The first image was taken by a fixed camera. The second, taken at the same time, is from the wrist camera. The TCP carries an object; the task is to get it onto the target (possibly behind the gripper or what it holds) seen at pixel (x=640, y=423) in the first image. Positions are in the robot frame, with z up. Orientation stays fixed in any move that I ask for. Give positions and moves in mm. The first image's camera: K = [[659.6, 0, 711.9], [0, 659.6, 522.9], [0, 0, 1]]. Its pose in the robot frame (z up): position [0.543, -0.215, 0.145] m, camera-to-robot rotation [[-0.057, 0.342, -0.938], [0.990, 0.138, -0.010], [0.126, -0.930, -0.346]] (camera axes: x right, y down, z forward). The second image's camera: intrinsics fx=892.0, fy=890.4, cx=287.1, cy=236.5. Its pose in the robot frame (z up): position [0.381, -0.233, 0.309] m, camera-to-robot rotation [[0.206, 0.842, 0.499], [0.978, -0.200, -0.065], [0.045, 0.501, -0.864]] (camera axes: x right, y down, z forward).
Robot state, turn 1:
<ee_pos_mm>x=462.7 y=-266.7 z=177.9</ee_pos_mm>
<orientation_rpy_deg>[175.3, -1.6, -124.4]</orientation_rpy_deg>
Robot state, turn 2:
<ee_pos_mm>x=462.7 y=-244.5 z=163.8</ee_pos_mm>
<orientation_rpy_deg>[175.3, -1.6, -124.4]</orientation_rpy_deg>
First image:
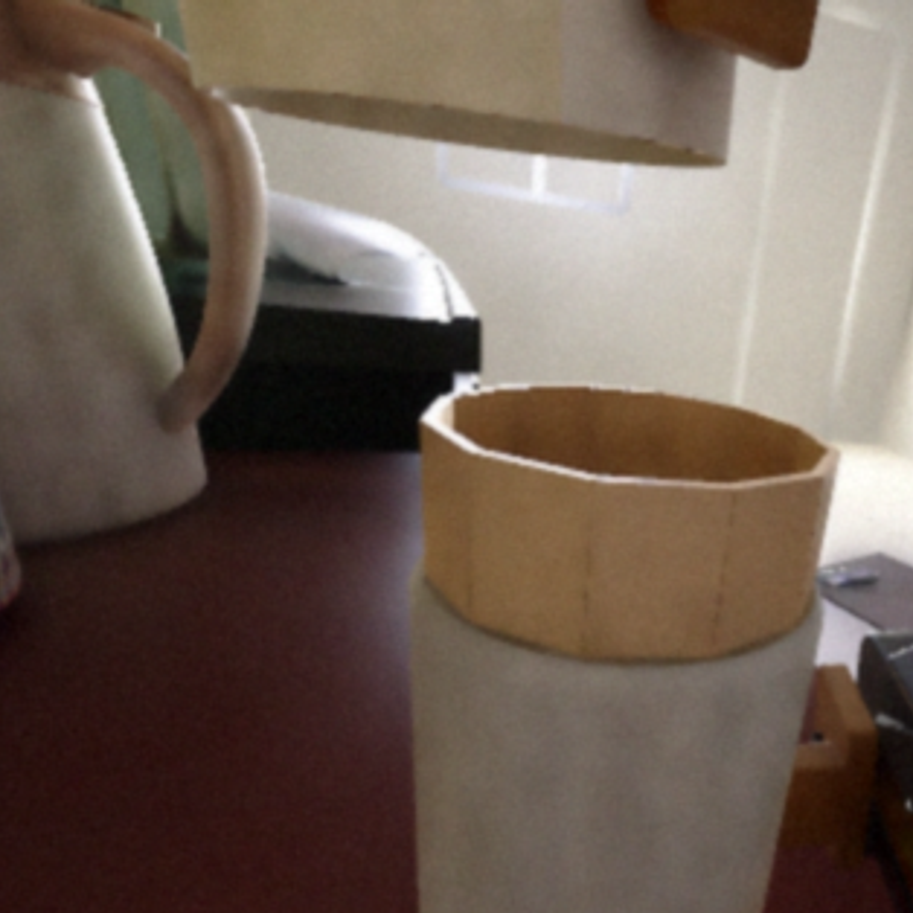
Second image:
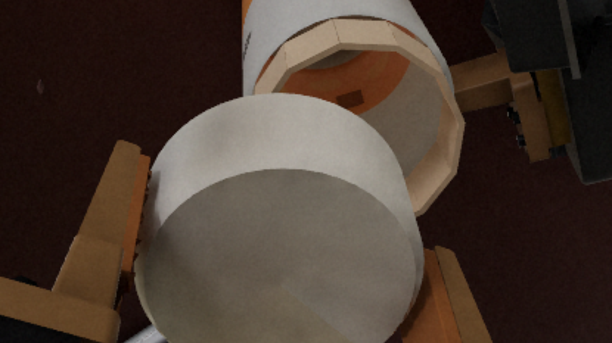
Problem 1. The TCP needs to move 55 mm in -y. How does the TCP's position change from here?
x=0.0 y=-55.0 z=0.0
